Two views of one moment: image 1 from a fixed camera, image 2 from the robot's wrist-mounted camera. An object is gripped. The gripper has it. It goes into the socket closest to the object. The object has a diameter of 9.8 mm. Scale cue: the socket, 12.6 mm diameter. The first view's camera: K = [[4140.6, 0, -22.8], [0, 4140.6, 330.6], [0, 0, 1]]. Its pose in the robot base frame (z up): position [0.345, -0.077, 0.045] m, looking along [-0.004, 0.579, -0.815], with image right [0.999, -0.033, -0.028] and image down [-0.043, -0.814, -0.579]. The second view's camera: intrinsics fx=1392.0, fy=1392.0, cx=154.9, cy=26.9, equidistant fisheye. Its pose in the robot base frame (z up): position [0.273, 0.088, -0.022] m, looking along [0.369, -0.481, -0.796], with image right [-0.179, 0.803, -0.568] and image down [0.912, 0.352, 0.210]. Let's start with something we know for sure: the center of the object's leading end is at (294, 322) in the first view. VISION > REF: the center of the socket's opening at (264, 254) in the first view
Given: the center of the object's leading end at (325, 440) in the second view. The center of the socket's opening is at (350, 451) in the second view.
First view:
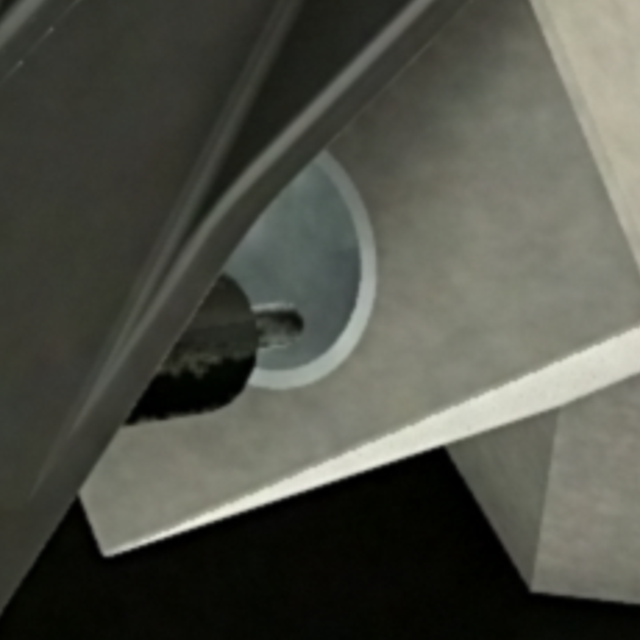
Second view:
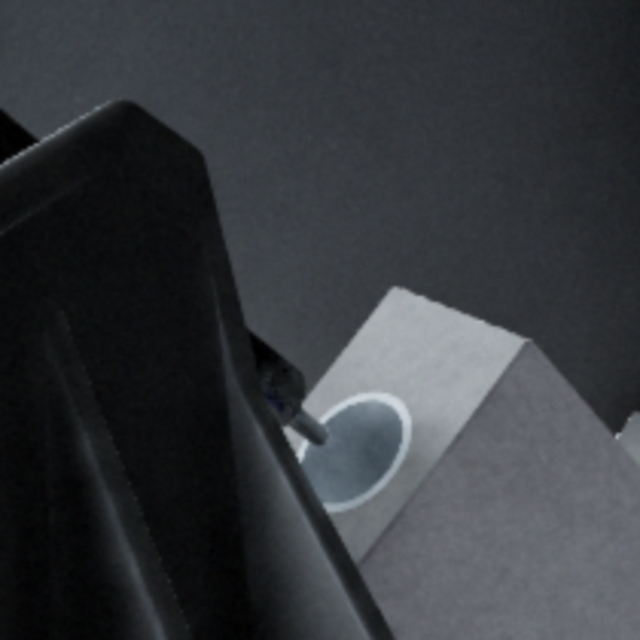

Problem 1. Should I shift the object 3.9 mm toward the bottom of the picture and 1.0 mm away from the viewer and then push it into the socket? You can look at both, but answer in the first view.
Not yet. That move goes the wrong way. Tilt the object's rear end 4 deg toward the bottom of the picture and 3 deg away from the viewer, pivoting on its leading end. Shift the object 3.9 mm toward the top of the picture and 1.0 mm away from the viewer. Then guide it straight in.
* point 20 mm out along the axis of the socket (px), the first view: (26, 316)
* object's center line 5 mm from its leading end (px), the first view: (241, 330)
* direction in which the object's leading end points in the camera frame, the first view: [0.62, -0.08, 0.78]
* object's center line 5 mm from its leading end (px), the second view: (297, 419)
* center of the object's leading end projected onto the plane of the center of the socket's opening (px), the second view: (326, 441)
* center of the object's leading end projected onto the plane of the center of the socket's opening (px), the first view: (297, 321)
